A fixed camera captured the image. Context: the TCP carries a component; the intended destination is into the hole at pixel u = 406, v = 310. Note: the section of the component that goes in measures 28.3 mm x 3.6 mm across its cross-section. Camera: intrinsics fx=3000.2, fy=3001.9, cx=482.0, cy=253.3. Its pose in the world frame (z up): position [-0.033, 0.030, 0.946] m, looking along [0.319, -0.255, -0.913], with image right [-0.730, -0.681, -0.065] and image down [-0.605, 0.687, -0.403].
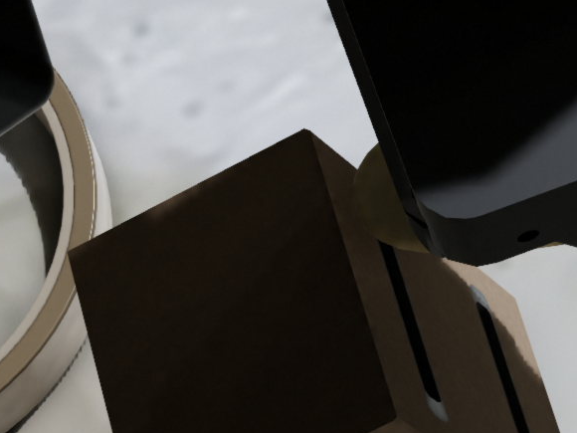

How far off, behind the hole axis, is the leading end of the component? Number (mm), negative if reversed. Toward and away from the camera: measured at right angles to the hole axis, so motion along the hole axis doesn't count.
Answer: -8.3

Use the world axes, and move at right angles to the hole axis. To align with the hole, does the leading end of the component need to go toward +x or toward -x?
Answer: -x

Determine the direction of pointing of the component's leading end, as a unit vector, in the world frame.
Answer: [0.48, 0.88, 0.01]

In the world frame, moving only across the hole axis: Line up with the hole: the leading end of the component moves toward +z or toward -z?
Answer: -z

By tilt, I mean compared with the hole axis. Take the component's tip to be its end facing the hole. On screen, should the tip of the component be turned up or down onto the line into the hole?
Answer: down

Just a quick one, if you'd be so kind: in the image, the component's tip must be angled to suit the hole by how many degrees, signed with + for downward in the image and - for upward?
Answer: +9°

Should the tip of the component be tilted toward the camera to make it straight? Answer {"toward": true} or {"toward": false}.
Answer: {"toward": false}

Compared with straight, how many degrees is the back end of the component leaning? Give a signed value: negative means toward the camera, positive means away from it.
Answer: +19°

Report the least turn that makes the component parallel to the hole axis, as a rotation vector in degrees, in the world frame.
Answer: [-18, 10, 0]

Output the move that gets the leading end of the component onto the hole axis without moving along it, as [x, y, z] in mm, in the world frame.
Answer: [-11.9, 0.9, -13.4]
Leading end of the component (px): [357, 209]
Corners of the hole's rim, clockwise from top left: [370, 216], [387, 229], [442, 405], [426, 394]
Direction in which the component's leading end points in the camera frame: [-0.95, 0.31, -0.08]
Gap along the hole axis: 2.7 mm
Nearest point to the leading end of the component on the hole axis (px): [422, 302]
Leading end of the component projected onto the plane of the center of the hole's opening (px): [341, 217]
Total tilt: 21°
